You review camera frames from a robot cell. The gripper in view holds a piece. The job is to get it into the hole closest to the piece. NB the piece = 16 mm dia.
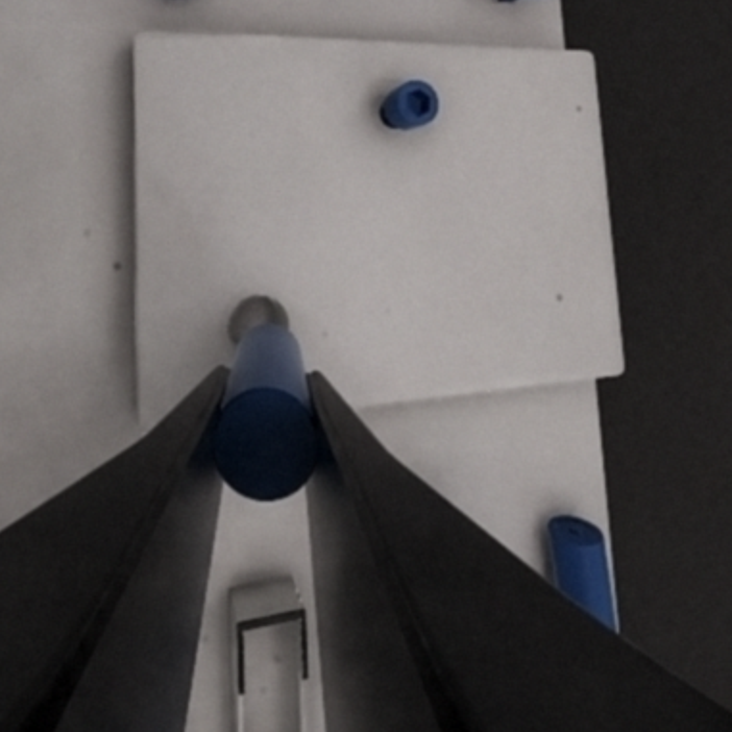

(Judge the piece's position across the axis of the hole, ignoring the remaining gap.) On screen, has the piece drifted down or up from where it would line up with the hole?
Down
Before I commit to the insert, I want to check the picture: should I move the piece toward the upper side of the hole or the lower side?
Move it toward the upper side in the picture.
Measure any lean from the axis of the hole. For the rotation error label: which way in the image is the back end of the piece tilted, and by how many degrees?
Left, 15°
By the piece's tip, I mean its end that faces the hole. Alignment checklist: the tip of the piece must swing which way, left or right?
left
